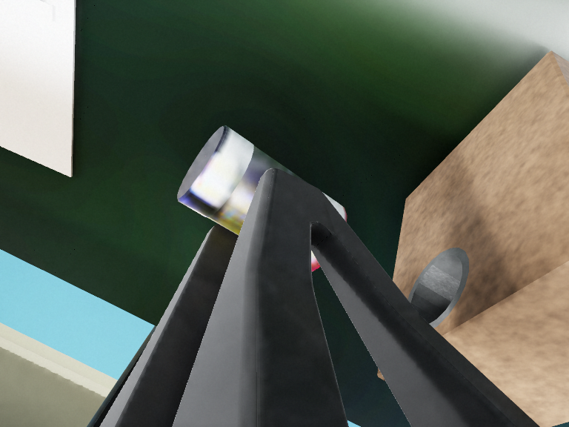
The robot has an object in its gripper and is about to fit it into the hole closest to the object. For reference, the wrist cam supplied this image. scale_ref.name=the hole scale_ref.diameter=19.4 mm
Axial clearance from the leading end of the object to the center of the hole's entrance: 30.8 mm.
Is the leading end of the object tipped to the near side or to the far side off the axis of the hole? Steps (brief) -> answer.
If it were straight, the object would be seen about 80° from end-on
It's seen about 62° from end-on
Its back end leans 80 - 62 = 18° to the near side, so its leading end points to the far side
So: Far side
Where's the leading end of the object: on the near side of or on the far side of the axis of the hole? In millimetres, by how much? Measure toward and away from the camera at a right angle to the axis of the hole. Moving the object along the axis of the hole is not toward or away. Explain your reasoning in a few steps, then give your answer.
Leading end at (320, 238), hole at (434, 289)
Gap along the axis ≈ 30.8 mm
Pushed straight in, it lands at (428, 301)
Its miss has a component of 0.6 px to the near side
Scale that way ≈ 1.92 px/mm
Offset = 0.6 / 1.92 = 0.3 mm
So: Near side, 0.3 mm
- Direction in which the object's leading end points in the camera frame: [0.78, 0.50, 0.37]
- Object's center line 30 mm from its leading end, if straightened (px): (212, 174)
